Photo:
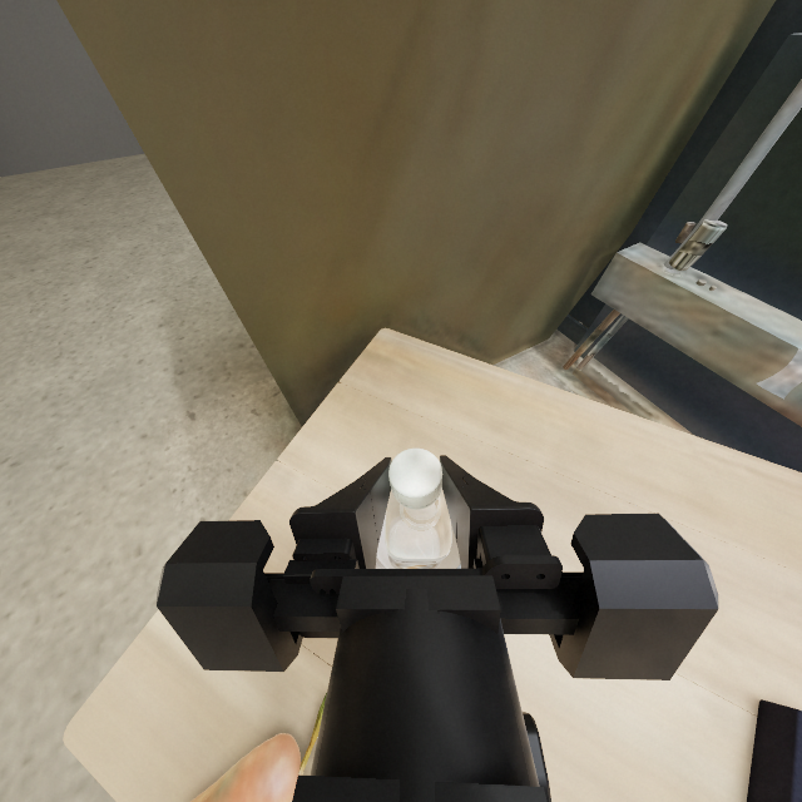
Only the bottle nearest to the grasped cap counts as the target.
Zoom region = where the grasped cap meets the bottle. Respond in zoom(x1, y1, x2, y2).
zoom(360, 420, 490, 550)
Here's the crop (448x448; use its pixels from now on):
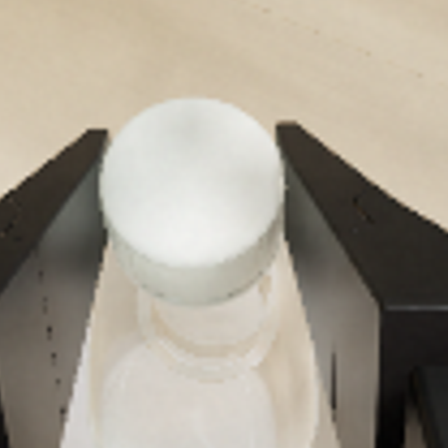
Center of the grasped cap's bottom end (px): [195, 222]
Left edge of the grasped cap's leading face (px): [111, 210]

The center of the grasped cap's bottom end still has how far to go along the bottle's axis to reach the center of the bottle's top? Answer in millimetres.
Hard to tell at this size: probably 3 to 24 mm. A closer look would settle it.
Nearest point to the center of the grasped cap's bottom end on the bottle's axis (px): [216, 258]
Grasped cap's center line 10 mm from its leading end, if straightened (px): [198, 203]
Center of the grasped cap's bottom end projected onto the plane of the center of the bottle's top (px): [193, 243]

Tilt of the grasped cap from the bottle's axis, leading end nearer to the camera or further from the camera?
Nearer

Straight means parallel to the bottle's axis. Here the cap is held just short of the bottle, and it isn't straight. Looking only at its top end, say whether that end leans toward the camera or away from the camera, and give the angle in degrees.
Away from the camera, 5°

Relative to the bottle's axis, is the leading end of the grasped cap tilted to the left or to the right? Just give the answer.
Right

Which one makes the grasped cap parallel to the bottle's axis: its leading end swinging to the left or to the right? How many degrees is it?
6° left

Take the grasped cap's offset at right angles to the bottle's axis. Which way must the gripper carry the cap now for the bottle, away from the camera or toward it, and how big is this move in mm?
Toward the camera, 5.9 mm.

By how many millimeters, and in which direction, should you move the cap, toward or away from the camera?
5.9 mm toward the camera

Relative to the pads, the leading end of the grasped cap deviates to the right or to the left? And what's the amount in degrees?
0°
